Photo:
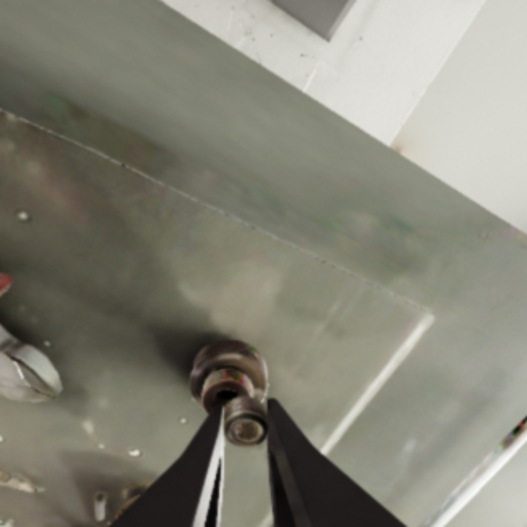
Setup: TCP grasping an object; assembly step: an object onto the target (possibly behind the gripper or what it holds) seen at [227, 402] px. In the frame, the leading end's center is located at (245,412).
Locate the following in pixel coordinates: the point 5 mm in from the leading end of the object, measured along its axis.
(245,422)

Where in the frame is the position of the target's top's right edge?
(253,403)

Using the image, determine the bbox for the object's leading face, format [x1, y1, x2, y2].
[222, 394, 267, 429]

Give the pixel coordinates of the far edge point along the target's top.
(226,423)

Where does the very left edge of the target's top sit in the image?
(200,401)

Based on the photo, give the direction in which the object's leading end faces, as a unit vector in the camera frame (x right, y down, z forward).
[0.02, -0.41, 0.91]

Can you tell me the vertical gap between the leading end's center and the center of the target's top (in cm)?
0.15 cm

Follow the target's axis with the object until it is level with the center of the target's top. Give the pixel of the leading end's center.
(245,409)

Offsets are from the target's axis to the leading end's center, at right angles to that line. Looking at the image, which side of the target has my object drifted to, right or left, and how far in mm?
Right, 6.5 mm

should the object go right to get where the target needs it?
no

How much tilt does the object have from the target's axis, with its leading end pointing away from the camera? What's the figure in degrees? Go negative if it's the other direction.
-1

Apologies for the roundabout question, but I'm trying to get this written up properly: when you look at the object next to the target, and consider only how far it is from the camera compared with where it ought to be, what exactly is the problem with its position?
It's too far from the camera
